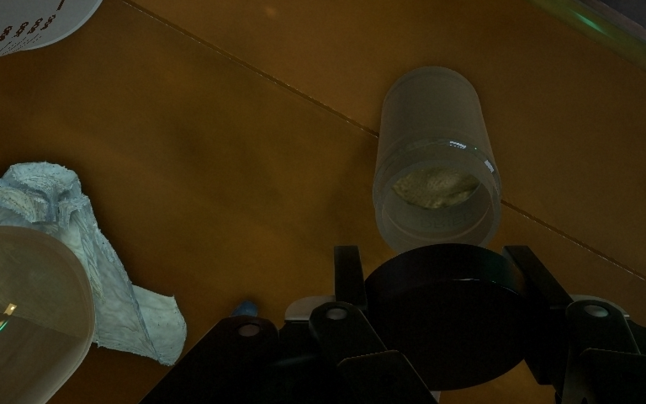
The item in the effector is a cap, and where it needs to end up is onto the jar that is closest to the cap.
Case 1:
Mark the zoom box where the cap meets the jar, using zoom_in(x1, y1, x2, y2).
zoom_in(280, 64, 620, 404)
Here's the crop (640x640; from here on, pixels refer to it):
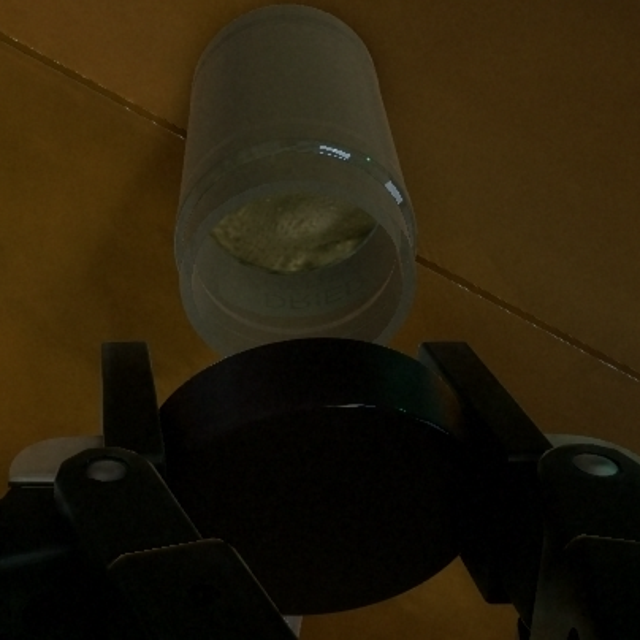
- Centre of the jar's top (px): (296, 284)
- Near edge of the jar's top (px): (289, 179)
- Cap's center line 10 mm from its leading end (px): (312, 510)
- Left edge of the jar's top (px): (179, 291)
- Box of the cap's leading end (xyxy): [141, 335, 463, 548]
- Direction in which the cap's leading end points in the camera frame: [0.00, -0.63, 0.77]
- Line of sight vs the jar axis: 32°
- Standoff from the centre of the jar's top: 37 mm
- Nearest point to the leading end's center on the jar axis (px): (306, 425)
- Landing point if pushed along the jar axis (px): (291, 308)
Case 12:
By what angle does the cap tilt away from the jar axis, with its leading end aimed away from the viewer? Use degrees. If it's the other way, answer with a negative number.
-10
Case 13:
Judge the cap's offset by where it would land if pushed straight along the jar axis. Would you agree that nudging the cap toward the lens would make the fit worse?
No
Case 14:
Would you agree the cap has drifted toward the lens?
No
